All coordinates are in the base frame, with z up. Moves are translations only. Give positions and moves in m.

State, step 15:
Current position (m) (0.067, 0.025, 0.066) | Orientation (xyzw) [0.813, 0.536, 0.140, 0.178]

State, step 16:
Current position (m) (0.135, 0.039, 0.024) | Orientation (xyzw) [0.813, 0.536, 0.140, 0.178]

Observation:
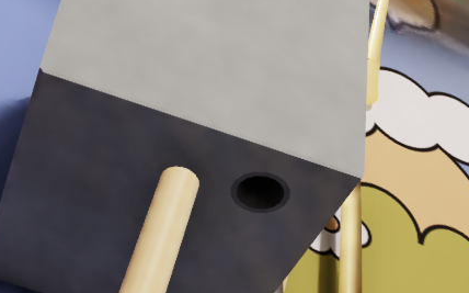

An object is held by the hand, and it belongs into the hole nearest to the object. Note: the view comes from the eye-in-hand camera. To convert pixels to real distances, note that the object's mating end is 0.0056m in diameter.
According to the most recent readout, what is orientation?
[0.813, 0.536, 0.140, 0.178]
